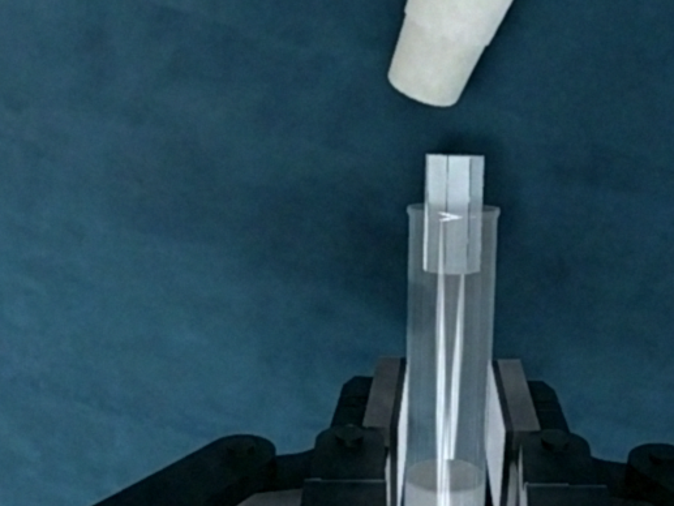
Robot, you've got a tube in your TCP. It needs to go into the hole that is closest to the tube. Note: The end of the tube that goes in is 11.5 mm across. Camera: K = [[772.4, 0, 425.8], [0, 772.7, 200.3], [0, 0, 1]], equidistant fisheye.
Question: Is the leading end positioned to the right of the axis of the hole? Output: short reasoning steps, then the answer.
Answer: Leading end at [454, 155], hole at [421, 89]
Gap along the axis ≈ 11.8 mm
Pushed straight in, it lands at [475, 106]
Its miss has a component of 56.4 px right
Scale that way ≈ 4.93 px/mm
Offset = 56.4 / 4.93 = 11.4 mm
Answer: yes
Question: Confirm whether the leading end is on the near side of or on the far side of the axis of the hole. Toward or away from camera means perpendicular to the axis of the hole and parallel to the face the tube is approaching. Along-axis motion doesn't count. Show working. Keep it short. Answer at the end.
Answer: Leading end at [454, 155], hole at [421, 89]
Gap along the axis ≈ 11.8 mm
Pushed straight in, it lands at [475, 106]
Its miss has a component of 5.3 px to the far side
Scale that way ≈ 1.57 px/mm
Offset = 5.3 / 1.57 = 3.4 mm
Answer: far side
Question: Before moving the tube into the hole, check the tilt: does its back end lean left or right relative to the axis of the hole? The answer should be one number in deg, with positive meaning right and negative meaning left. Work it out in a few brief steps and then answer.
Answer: Leading end at [454, 155]
50 mm back along its center line: [448, 382]
If it were straight, that would be at [378, 331]
The difference has a component of 78.0 px right
At about 4.31 px/mm, that's 78.0 / 4.31 = 18.1 mm
Its back end leans asin(18.1 / 50) = 21° that way, so its leading end points left
Answer: 21
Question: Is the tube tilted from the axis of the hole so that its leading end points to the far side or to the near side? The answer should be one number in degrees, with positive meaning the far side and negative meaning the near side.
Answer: 21
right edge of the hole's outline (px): [451, 102]
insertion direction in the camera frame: [0.35, -0.82, -0.44]
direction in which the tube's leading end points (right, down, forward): [0.02, -1.00, -0.09]
